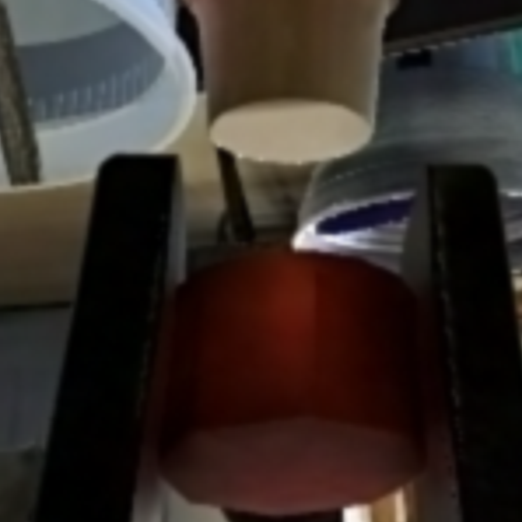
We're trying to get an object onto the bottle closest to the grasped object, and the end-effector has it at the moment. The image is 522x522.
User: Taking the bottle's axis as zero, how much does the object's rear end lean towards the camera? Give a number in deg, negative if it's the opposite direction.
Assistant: 13

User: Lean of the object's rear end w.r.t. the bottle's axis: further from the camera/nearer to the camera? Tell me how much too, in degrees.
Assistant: 13° nearer

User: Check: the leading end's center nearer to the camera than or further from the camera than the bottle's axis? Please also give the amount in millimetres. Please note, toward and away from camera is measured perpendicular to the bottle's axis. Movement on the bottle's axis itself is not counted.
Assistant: 4.7 mm nearer

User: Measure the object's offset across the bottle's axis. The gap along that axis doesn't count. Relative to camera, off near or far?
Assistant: Near
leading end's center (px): (292, 314)
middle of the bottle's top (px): (291, 133)
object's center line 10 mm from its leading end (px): (291, 418)
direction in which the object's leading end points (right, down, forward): [-0.04, -0.74, 0.67]
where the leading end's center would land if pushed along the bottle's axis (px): (294, 116)
